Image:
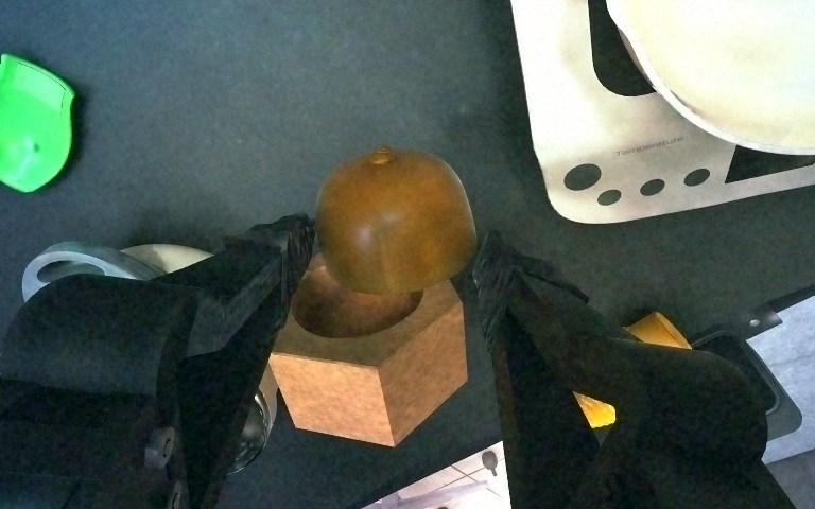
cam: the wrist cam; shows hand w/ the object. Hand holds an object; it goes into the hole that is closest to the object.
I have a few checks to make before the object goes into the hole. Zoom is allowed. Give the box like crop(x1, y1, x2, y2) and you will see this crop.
crop(140, 49, 600, 509)
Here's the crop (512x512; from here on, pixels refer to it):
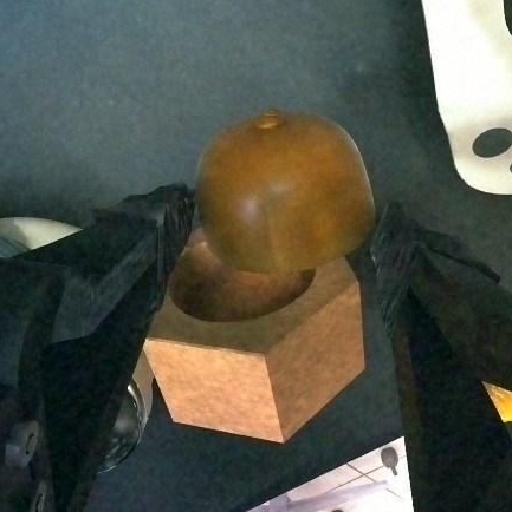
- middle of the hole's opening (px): (242, 270)
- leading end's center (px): (289, 222)
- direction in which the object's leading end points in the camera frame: [0.12, 0.81, 0.58]
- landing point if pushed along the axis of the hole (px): (303, 311)
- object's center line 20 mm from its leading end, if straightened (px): (279, 155)
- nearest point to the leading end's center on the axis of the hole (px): (223, 187)

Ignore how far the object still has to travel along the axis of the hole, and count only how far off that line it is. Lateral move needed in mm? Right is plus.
-16.5 mm

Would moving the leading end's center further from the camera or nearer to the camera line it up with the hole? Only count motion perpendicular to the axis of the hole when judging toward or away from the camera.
further

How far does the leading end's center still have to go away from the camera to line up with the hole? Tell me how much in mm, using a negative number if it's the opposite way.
+25.8

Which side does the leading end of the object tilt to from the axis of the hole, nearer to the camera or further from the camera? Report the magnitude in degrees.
1° further
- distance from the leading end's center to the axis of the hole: 30.6 mm
